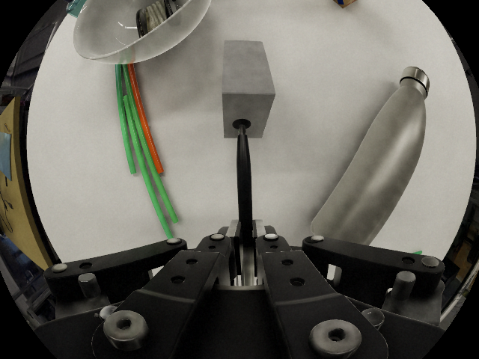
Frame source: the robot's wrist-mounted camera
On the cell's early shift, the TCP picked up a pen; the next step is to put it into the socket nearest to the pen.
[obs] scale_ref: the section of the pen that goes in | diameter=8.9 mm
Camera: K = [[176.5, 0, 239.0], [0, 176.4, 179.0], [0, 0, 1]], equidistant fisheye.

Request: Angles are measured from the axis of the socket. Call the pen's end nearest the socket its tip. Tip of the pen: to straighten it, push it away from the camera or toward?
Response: Away
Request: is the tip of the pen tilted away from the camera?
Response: no
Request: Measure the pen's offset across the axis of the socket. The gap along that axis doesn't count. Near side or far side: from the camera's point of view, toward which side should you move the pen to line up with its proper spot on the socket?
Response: Far side
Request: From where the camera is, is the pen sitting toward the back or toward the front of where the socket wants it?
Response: front
